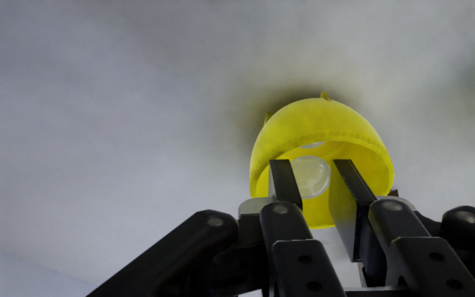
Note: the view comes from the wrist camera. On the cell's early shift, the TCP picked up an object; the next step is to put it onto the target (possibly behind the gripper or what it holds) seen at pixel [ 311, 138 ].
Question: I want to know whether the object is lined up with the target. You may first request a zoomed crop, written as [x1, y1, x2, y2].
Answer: [220, 100, 340, 220]
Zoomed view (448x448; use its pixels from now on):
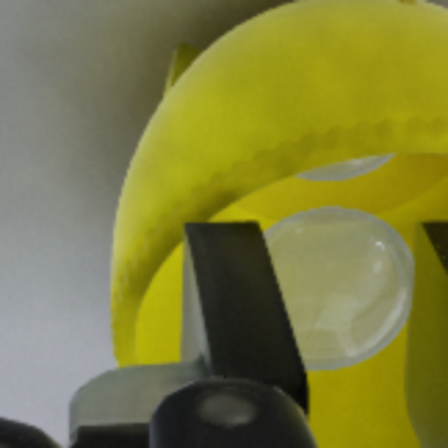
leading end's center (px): (320, 273)
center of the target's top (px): (340, 143)
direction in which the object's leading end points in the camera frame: [-0.03, -0.61, 0.79]
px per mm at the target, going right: 8.7
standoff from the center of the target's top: 25.5 mm
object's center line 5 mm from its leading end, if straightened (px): (327, 310)
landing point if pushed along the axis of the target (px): (288, 106)
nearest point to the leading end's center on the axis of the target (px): (376, 310)

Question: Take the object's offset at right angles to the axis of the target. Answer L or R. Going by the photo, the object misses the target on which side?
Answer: L

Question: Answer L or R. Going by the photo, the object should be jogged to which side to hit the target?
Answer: R

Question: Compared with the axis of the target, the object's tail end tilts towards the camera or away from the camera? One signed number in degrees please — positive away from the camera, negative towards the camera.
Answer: -8

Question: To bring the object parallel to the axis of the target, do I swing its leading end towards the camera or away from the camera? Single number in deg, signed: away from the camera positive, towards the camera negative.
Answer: -8

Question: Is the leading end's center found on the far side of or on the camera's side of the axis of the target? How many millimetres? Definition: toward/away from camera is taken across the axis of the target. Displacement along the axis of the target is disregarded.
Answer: camera's side, 7.4 mm
